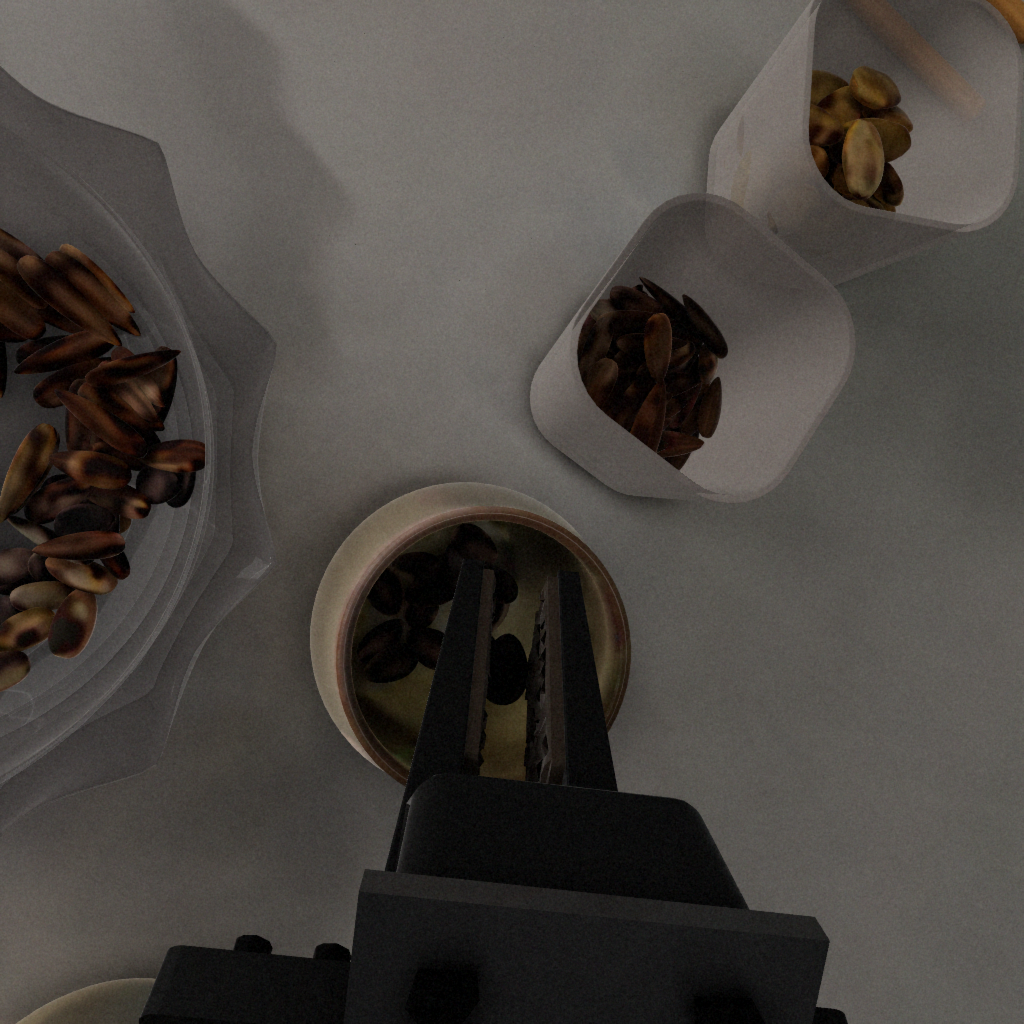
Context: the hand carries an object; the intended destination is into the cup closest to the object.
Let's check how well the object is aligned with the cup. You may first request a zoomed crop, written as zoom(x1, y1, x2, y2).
zoom(230, 470, 730, 970)
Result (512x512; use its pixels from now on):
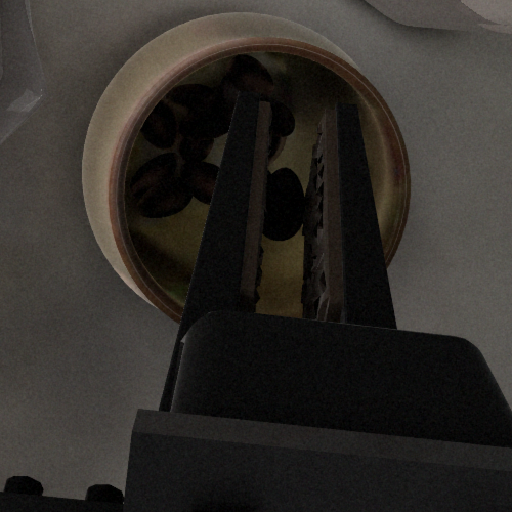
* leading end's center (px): [280, 203]

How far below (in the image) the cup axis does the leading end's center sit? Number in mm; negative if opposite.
1.6

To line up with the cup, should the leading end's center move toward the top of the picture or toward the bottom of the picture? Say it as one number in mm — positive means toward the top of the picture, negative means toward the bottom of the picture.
1.6

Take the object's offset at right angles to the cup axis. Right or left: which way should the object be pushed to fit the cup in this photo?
It should be pushed to the left.

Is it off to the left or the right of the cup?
right
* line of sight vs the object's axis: 9 degrees
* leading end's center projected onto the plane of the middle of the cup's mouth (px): [275, 197]
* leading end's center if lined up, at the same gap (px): [272, 195]
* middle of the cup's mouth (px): [266, 190]

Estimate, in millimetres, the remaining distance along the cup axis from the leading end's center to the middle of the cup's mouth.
Can't tell exactly from nearly end-on: about 0 to 17 mm. A look from the side would settle it.
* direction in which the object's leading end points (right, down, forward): [-0.12, 0.09, 0.99]

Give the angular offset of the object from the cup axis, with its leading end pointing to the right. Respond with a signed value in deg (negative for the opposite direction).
5

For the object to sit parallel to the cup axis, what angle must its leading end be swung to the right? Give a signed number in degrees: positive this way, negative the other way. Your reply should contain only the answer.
-5
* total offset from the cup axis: 2.4 mm
